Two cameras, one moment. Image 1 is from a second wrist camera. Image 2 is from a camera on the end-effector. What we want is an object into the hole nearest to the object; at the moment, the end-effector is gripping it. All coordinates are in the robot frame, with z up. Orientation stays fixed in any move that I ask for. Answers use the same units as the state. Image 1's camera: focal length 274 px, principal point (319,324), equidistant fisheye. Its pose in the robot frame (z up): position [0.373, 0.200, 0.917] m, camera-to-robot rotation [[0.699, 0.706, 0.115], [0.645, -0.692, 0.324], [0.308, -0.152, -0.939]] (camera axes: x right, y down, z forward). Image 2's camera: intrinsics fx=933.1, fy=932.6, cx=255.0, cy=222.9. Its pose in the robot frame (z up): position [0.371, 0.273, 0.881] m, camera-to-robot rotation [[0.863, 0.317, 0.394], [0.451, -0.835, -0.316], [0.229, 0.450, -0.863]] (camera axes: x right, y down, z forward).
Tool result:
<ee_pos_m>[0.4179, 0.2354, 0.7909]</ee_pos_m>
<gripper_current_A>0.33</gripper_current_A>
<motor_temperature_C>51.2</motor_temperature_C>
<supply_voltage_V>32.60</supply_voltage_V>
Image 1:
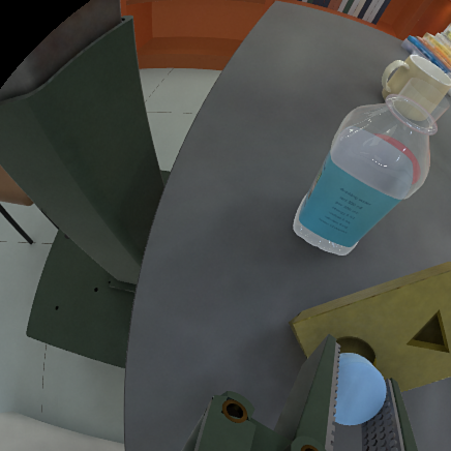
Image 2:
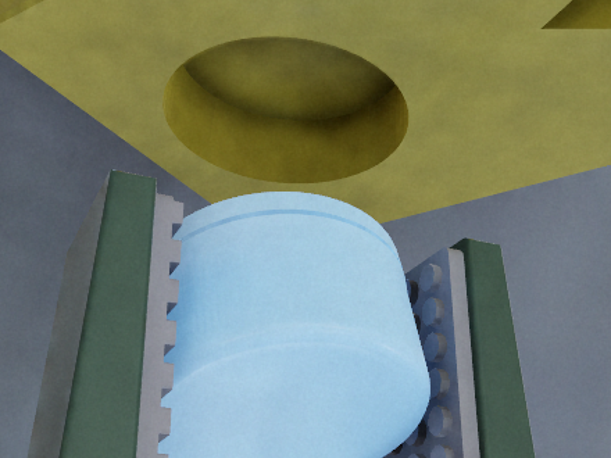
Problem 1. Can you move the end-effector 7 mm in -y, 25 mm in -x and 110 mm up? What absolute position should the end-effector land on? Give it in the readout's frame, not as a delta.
[0.3929, 0.2284, 0.9009]
